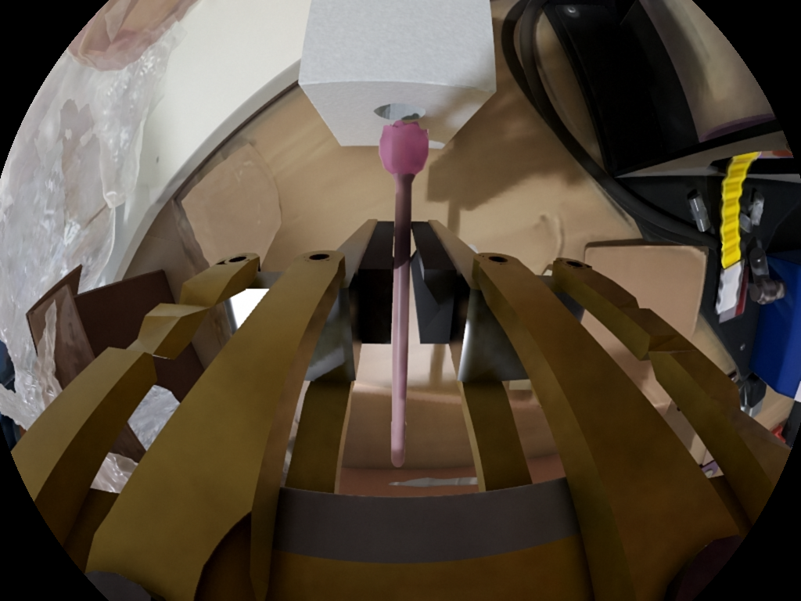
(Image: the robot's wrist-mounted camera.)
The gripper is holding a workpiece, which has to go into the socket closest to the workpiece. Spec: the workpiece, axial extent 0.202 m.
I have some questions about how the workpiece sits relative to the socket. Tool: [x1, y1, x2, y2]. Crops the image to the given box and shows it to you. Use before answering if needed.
[290, 50, 550, 310]
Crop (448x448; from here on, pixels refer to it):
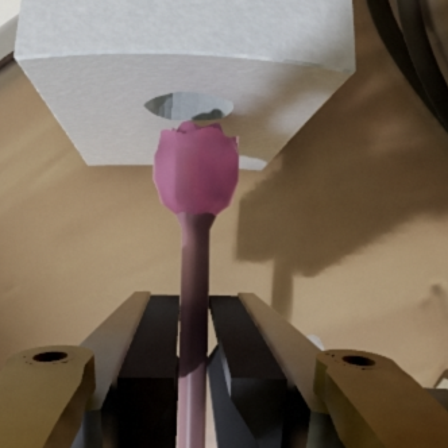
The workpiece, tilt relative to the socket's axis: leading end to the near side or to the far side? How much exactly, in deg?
Near side, 5.3°
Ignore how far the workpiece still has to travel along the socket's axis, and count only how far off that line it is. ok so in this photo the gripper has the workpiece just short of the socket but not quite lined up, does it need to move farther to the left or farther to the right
farther to the left
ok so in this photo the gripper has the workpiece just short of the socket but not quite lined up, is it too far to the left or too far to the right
too far to the right
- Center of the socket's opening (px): (189, 107)
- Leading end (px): (198, 126)
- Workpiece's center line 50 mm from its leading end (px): (193, 326)
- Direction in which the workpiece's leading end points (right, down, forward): [0.02, -0.93, -0.38]
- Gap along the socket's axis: 4.4 mm
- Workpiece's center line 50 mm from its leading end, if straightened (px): (191, 328)
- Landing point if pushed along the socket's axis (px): (198, 110)
